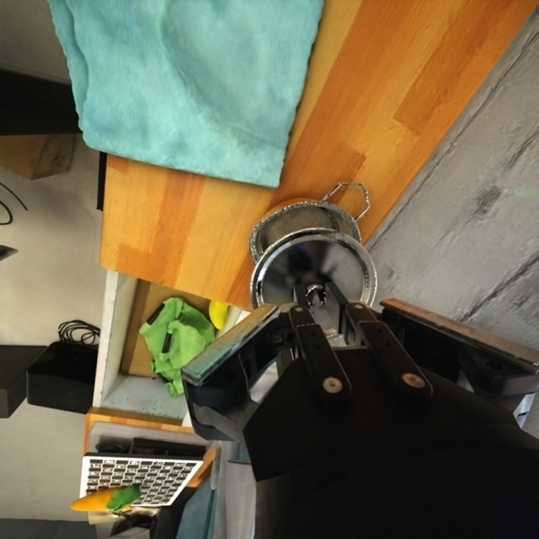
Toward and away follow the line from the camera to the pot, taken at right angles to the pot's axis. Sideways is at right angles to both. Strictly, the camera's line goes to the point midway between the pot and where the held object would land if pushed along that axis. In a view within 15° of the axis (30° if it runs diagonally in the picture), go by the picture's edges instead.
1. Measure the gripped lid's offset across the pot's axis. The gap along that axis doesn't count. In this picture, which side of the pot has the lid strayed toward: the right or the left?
It has strayed toward the left.

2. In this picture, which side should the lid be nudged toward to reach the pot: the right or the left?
It should be nudged toward the right.

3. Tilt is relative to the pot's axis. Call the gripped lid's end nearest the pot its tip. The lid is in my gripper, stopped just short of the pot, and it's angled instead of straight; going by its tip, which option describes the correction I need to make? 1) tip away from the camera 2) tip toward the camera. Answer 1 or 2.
2

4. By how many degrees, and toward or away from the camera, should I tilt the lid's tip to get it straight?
13 degrees, toward the camera.

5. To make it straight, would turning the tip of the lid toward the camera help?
Yes

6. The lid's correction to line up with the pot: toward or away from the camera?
Toward

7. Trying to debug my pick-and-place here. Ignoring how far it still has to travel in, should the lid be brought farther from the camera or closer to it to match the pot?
Closer

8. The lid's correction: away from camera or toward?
Toward the camera.
